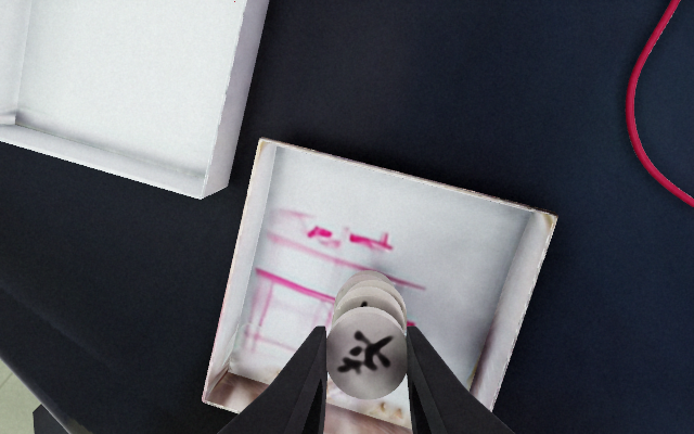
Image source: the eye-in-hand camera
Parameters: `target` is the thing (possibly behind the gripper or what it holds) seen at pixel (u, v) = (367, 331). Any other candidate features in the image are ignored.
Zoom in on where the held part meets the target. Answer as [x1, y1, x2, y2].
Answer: [270, 254, 450, 434]
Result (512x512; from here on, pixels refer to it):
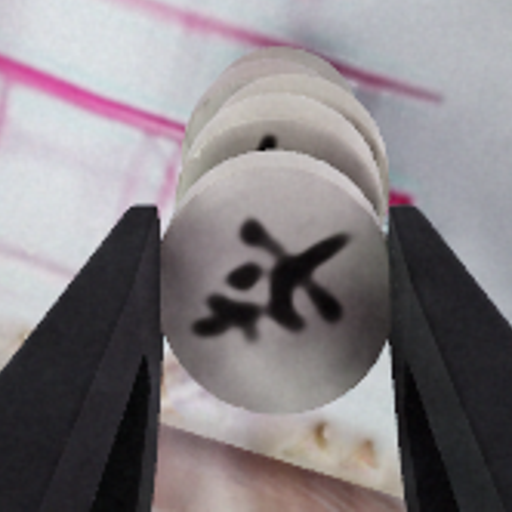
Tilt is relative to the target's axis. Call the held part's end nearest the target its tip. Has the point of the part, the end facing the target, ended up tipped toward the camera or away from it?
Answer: Away from it
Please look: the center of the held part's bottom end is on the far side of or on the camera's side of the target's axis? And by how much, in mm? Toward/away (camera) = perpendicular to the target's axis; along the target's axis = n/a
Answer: far side, 2.4 mm
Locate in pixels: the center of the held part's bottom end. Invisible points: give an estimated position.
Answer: [275, 261]
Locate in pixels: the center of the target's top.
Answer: [277, 220]
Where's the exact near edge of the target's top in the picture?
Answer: [286, 117]
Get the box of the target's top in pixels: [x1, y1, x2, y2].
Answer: [173, 117, 384, 320]
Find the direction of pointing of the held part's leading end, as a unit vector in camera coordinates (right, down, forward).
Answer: [0.06, 0.08, 0.99]
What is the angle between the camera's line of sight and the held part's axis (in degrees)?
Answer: 17 degrees
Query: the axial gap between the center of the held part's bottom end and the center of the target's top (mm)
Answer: 5.7 mm
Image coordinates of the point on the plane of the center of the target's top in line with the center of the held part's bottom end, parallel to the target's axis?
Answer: [277, 239]
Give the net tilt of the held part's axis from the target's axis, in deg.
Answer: 10 degrees
